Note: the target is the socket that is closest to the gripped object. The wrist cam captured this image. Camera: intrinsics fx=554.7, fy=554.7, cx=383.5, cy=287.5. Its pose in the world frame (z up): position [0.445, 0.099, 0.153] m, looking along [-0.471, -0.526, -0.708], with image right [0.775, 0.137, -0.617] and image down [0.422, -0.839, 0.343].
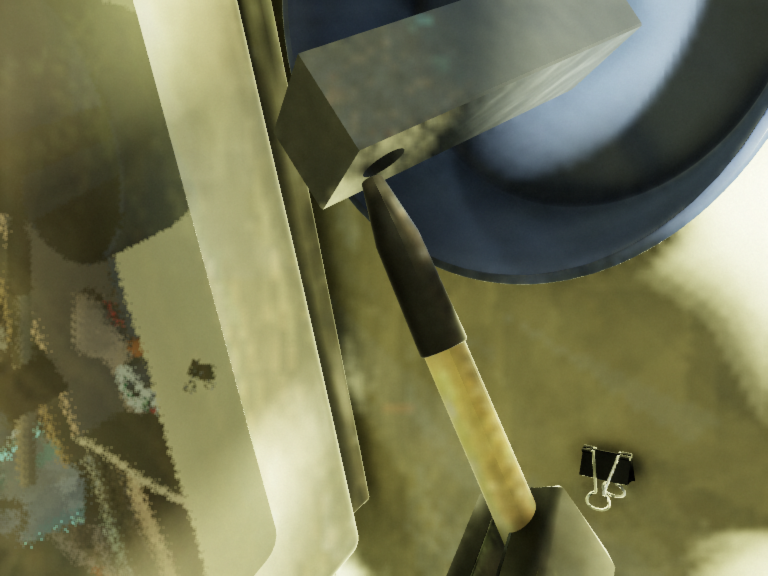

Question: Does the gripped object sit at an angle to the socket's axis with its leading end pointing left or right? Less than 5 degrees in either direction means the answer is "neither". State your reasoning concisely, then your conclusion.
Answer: Leading end at (371, 178)
50 mm back along its center line: (480, 432)
If it were straight, that would be at (517, 411)
The difference has a component of 42.3 px left
At about 5.57 px/mm, that's 42.3 / 5.57 = 7.6 mm
Its rear end leans asin(7.6 / 50) = 9° that way, so its leading end points right
Answer: right
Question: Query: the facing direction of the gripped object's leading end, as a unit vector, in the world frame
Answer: [-0.72, 0.68, -0.12]
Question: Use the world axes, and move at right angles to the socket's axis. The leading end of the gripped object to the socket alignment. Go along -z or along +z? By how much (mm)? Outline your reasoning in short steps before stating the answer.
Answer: Move right ≈ 3.5 mm, along [0.48, 0.62, -0.63]
Move farther from the camera ≈ 1.1 mm, along [-0.38, -0.50, -0.78]
z: 3.5 × -0.63 + 1.1 × -0.78 = -3.1 mm
Answer: 3.1 mm -z
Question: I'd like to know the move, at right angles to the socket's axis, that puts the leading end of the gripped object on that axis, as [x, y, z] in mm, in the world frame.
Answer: [1.2, 1.6, -3.1]
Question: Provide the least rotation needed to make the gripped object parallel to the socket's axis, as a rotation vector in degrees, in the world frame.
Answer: [4, 6, 6]
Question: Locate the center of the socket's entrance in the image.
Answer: (383, 163)
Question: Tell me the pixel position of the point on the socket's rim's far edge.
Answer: (386, 168)
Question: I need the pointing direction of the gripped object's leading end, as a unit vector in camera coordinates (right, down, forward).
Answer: [-0.39, -0.92, 0.07]
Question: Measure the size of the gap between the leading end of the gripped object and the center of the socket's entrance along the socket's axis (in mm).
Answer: 1.5
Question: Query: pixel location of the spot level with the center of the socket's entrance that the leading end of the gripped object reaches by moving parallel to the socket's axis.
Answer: (367, 172)
